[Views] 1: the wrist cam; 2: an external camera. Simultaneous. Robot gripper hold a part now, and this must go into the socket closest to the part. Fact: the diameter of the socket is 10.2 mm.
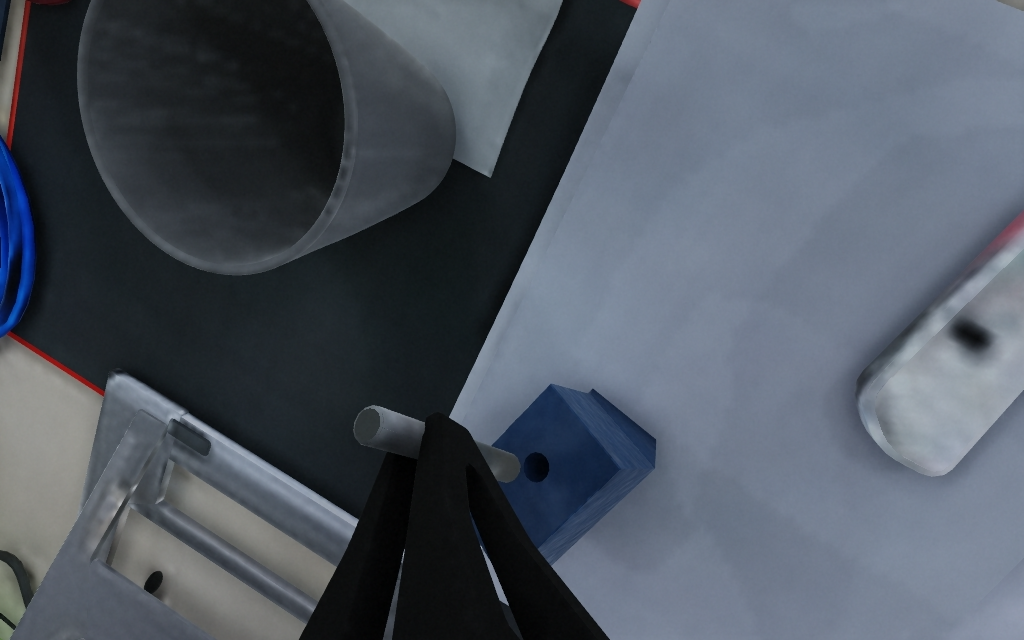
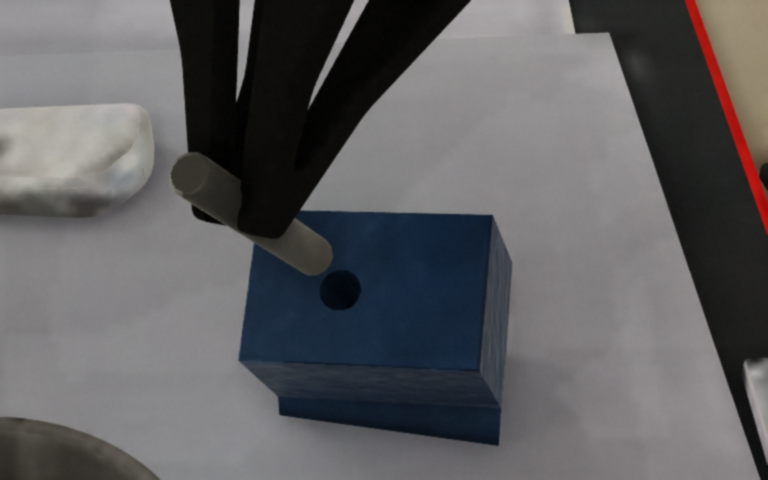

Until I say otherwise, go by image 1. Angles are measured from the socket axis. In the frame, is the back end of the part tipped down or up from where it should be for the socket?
up
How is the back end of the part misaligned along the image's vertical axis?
Tilted up
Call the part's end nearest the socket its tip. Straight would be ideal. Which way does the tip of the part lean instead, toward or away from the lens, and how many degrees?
Away from the lens, 2°
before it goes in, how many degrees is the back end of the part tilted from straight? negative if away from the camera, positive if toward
+2°
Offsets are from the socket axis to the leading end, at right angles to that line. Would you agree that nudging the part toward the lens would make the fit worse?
Yes
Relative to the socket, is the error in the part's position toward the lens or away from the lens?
Toward the lens
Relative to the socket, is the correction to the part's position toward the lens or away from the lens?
Away from the lens
